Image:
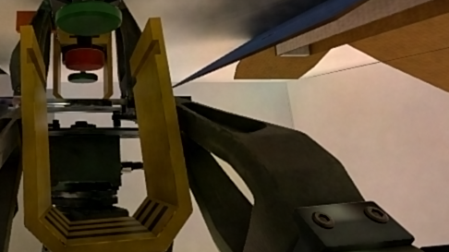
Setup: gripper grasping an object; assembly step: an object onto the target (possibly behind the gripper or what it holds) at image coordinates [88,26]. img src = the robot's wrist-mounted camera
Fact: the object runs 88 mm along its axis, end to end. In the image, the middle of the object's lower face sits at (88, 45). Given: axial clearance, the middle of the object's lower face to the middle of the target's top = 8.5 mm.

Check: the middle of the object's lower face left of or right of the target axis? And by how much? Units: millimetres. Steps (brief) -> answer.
Leading end at (88, 45), target at (88, 26)
Gap along the axis ≈ 8.5 mm
Pushed straight on, it lands at (88, 29)
Its miss has a component of 0.1 px right
Scale that way ≈ 2.02 px/mm
Offset = 0.1 / 2.02 = 0.0 mm
So: 0.0 mm

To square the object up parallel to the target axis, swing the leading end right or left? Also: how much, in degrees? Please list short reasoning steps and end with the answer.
Leading end at (88, 45)
50 mm back along its center line: (98, 147)
If it were straight, that would be at (90, 148)
The difference has a component of 7.9 px right
At about 2.17 px/mm, that's 7.9 / 2.17 = 3.6 mm
Its tail end leans asin(3.6 / 50) = 4° that way, so its leading end points left
So: right, 4°

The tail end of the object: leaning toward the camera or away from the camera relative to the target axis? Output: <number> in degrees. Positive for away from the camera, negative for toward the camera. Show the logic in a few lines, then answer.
If it were straight, the object would be seen about 74° from end-on
It's seen about 66° from end-on
Its tail end leans 74 - 66 = 8° toward the camera, so its leading end points away from the camera
So: -8
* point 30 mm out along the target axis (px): (89, 87)
